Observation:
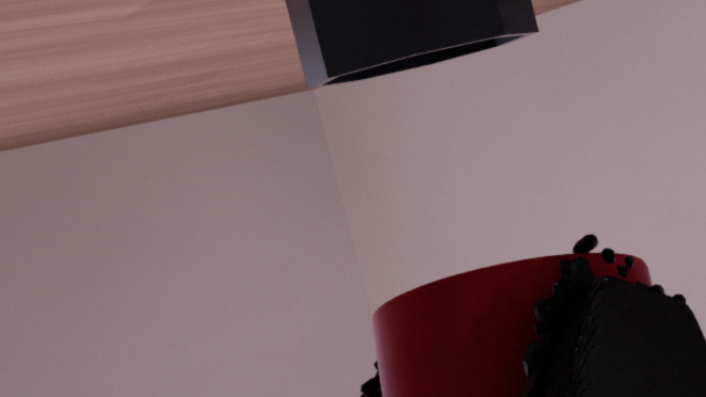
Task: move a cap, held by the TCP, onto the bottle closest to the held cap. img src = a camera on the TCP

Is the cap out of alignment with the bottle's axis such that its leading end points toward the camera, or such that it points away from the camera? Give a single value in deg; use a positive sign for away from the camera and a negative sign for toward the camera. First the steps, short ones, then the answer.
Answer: If it were straight, the cap would be seen about 100° from end-on
It's seen about 78° from end-on
Its rear end leans 100 - 78 = 22° toward the camera, so its leading end points away from the camera
So: 22
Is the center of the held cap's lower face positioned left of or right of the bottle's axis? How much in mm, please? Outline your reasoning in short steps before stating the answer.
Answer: Leading end at (510, 292), bottle at (423, 60)
Gap along the axis ≈ 28.1 mm
Pushed straight on, it lands at (450, 54)
Its miss has a component of 28.2 px right
Scale that way ≈ 8.86 px/mm
Offset = 28.2 / 8.86 = 3.2 mm
So: Right, 3.2 mm
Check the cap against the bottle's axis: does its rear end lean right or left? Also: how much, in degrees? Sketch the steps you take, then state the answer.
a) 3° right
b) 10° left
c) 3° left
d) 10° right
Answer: Leading end at (510, 292)
10 mm back along its center line: (527, 379)
If it were straight, that would be at (531, 376)
The difference has a component of 5.2 px left
At about 8.84 px/mm, that's 5.2 / 8.84 = 0.6 mm
Its rear end leans asin(0.6 / 10) = 3° that way, so its leading end points right
So: c
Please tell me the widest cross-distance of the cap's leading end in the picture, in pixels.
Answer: 280 px
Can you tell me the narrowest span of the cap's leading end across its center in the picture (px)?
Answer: 57 px
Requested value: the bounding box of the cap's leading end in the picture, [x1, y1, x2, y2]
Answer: [371, 250, 645, 328]
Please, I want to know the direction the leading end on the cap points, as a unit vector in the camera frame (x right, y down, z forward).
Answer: [-0.19, -0.93, 0.32]
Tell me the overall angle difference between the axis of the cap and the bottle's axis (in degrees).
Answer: 22°
